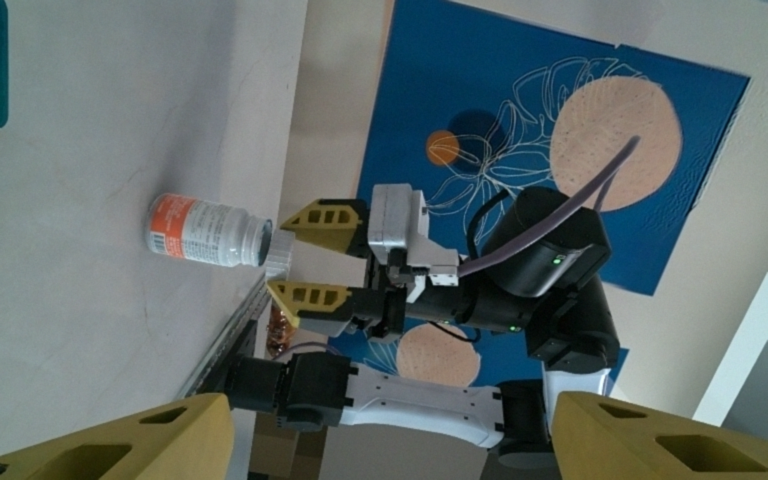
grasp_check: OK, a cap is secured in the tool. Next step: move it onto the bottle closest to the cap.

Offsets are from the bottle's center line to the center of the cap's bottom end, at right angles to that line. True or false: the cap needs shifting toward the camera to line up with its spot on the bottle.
True
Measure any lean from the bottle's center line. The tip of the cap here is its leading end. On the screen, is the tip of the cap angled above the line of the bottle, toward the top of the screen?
No
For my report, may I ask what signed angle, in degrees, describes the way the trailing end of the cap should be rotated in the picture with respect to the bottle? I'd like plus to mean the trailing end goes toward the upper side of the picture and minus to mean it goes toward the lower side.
-2°
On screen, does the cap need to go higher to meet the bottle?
Yes
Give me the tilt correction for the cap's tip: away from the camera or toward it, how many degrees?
Away from the camera, 6°
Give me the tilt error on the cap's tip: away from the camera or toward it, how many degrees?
Toward the camera, 6°
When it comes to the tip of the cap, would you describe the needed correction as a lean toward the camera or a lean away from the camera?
Away
